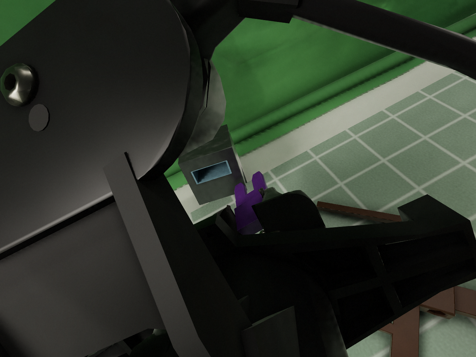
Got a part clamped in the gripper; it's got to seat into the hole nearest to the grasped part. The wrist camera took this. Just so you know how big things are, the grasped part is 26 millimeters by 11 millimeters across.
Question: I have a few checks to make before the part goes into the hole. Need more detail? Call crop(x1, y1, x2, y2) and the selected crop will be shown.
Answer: crop(130, 80, 320, 270)
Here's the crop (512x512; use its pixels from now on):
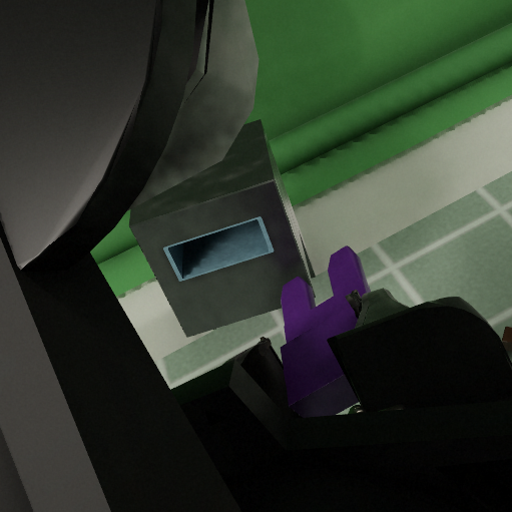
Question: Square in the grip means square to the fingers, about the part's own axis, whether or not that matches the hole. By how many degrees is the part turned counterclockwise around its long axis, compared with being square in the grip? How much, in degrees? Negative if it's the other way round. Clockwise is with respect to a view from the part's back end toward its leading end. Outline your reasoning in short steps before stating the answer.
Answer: Across its leading end, its midline runs from (284, 289) to (351, 246)
Square in the fingers, that would run from (280, 285) to (354, 250)
So it's rolled about 8° counterclockwise
Final answer: +8
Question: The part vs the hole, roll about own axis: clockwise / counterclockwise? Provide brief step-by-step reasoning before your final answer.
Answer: Across its leading end, its midline runs from (284, 289) to (351, 246)
Matched to the hole, that would run from (277, 279) to (356, 256)
So it's rolled about 20° counterclockwise
Final answer: Counterclockwise
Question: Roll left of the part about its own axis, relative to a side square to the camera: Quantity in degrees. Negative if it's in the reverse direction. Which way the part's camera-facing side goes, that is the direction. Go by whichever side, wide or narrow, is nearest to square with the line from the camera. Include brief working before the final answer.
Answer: Across its leading end, its midline runs from (284, 289) to (351, 246)
Square to the camera, that would run from (276, 277) to (357, 259)
So it's rolled about 25° left
Final answer: +25
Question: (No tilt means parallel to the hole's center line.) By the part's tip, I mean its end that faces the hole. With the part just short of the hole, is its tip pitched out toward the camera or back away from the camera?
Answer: Out toward the camera
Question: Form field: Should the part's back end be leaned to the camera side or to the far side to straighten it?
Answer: The back end should be leaned 4° to the camera side.
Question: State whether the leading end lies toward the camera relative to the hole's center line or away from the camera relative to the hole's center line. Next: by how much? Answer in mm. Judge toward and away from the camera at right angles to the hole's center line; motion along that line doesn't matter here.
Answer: 9.6 mm away
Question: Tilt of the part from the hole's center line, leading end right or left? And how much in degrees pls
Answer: 1° right
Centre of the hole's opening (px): (219, 249)
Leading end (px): (317, 268)
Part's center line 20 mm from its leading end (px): (327, 315)
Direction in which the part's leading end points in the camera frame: [-0.11, -0.62, 0.77]
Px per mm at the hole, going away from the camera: 2.9
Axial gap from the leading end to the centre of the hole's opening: 4.2 mm
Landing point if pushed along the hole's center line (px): (314, 260)
